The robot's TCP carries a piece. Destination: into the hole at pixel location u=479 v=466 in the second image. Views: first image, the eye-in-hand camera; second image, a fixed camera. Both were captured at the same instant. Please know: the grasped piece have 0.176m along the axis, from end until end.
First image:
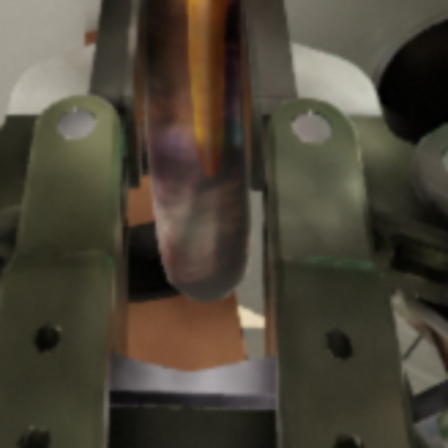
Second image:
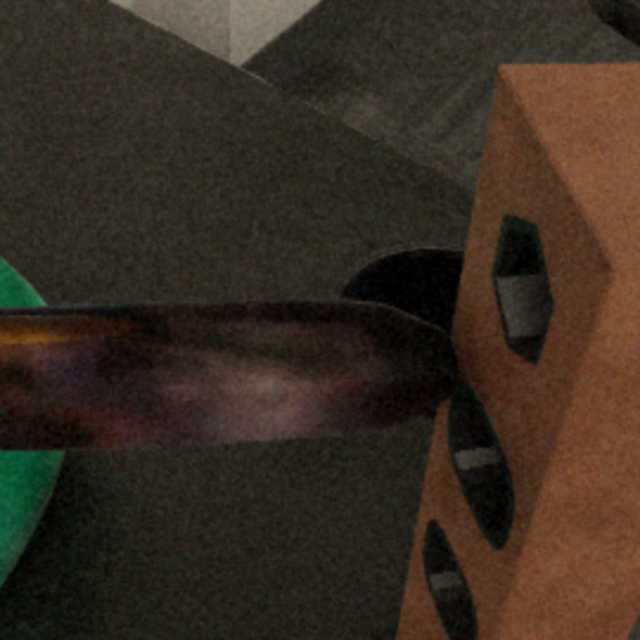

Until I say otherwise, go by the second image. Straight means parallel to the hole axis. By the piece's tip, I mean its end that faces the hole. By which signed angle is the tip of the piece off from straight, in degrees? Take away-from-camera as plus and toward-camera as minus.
-3°
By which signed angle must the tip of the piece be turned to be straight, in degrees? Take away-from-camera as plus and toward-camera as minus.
+3°
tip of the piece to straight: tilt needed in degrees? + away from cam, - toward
+3°
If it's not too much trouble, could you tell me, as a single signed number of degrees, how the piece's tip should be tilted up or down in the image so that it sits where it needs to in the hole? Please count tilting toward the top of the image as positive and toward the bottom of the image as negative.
+6°
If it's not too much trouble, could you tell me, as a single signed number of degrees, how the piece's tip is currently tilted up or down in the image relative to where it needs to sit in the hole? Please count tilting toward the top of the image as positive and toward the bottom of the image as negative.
-6°
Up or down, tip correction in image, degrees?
Up 6°
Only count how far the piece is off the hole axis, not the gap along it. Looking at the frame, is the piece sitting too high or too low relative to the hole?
Too high
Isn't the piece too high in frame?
Yes
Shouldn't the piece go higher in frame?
No
